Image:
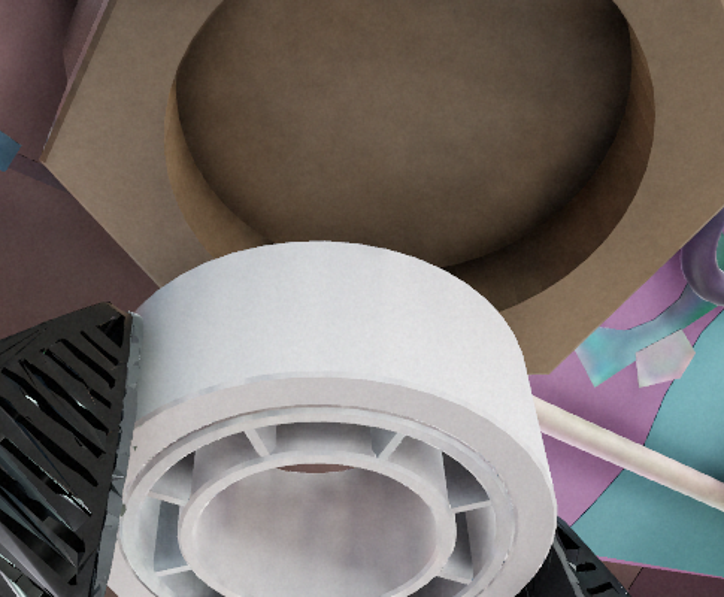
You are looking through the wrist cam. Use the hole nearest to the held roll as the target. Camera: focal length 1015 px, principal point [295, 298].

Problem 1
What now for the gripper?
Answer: Shift the held roll 11.8 mm right and 24.6 mm to the near side. Then guide it straight in.
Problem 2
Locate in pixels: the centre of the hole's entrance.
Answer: [405, 158]
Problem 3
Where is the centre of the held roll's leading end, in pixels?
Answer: [315, 403]
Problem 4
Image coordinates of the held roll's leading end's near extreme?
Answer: [302, 239]
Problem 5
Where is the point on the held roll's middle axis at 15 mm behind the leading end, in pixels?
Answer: [316, 501]
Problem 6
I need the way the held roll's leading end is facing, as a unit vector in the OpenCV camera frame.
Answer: [0.01, -0.66, 0.75]
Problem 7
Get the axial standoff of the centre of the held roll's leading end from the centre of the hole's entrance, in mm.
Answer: 16.8 mm
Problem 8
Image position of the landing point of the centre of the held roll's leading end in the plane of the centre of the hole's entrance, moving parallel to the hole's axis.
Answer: [316, 310]
